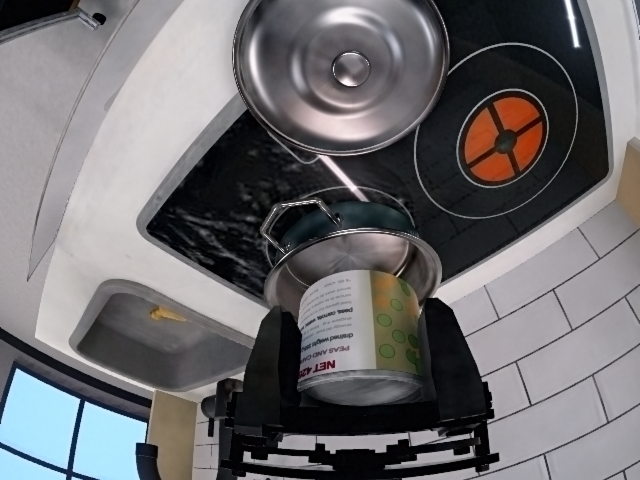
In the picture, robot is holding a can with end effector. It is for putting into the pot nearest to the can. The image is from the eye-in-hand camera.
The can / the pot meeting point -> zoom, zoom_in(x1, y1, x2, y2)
zoom_in(170, 150, 460, 440)
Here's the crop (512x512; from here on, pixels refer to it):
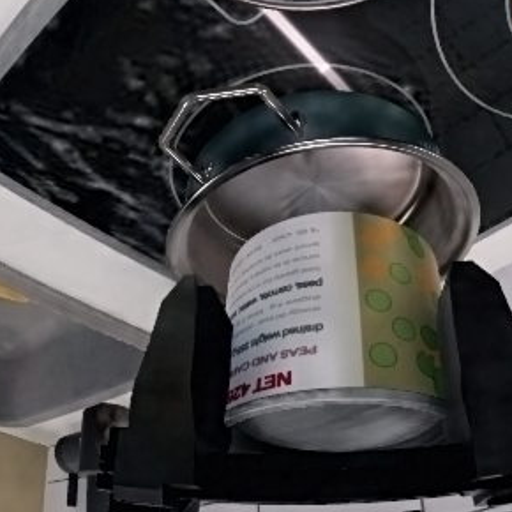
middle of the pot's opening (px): (326, 257)
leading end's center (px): (333, 282)
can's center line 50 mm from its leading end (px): (337, 433)
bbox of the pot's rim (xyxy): [177, 149, 470, 327]
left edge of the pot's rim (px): (182, 279)
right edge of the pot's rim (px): (470, 229)
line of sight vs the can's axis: 54°
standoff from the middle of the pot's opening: 7 mm
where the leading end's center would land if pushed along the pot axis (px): (330, 265)
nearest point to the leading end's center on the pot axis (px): (329, 274)
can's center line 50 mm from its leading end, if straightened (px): (357, 435)

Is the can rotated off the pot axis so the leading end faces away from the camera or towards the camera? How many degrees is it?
away, 5°

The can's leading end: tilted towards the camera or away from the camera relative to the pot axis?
away

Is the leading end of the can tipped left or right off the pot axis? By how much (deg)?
right, 6°

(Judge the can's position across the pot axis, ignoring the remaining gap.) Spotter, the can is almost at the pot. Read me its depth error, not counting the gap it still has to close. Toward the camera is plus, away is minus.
-5 mm

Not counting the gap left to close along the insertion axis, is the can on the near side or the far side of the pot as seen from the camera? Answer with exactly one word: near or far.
far
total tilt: 8°
